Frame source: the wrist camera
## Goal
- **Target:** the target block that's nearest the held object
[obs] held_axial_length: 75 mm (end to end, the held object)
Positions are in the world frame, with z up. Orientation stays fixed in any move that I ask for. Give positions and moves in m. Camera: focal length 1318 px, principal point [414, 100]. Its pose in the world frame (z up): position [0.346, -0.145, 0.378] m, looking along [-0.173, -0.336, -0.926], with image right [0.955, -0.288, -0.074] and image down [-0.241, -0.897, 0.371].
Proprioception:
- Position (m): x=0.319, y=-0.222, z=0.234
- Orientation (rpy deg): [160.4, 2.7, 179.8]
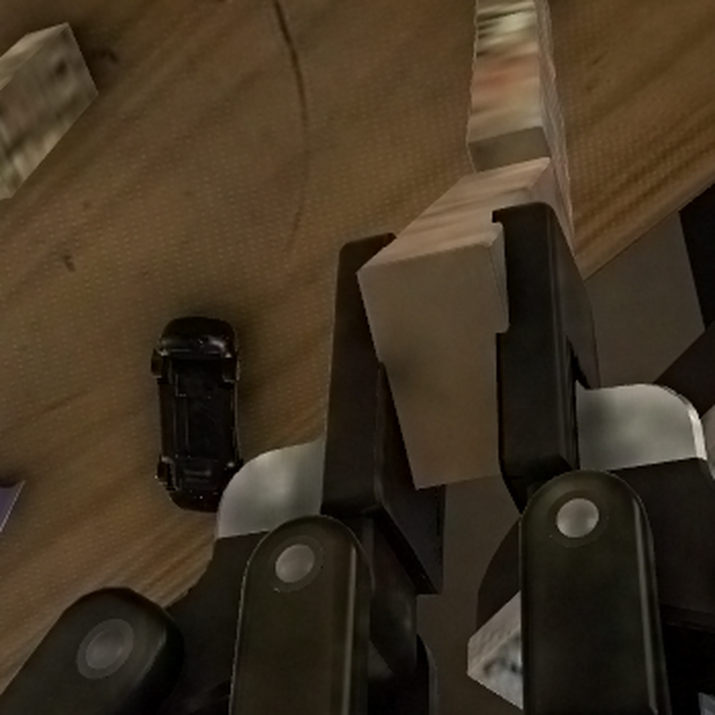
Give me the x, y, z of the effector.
x=0.319, y=-0.222, z=0.234
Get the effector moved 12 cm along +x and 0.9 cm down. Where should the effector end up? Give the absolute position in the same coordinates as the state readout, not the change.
x=0.439, y=-0.222, z=0.225
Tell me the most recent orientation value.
[160.4, 2.7, 179.8]
